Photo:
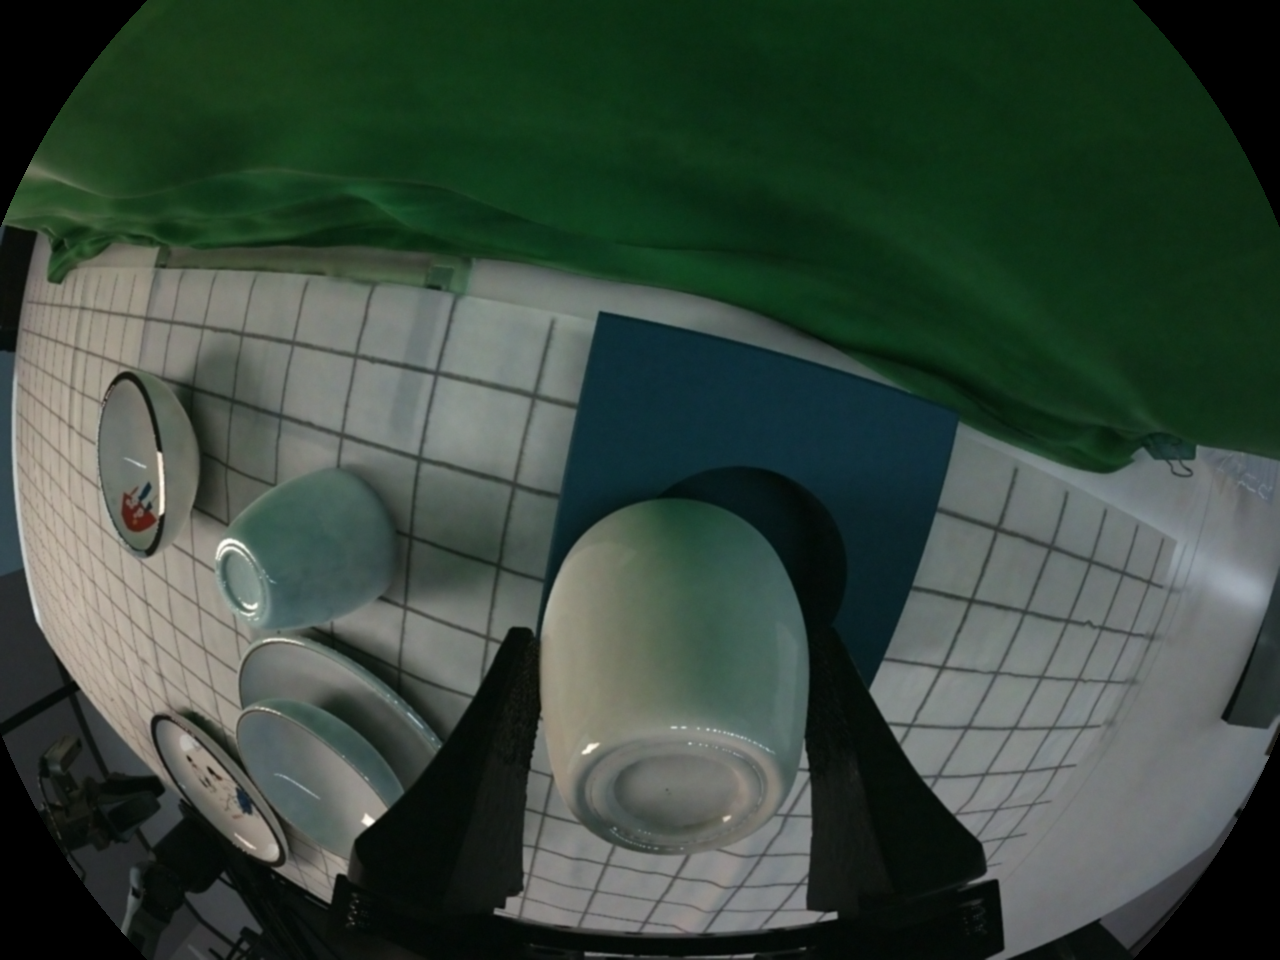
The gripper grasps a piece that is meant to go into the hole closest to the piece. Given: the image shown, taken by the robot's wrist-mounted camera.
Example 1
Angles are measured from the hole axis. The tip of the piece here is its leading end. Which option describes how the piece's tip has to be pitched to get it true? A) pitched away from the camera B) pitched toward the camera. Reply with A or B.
A

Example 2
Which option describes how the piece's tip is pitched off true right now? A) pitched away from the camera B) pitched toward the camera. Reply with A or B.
B

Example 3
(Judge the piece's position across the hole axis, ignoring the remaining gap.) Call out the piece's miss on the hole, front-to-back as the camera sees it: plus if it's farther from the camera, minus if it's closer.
+3.5 mm

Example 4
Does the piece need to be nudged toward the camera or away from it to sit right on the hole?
Toward it

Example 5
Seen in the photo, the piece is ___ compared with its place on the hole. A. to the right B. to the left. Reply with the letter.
B

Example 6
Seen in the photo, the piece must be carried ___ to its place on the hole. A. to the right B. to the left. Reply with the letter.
A
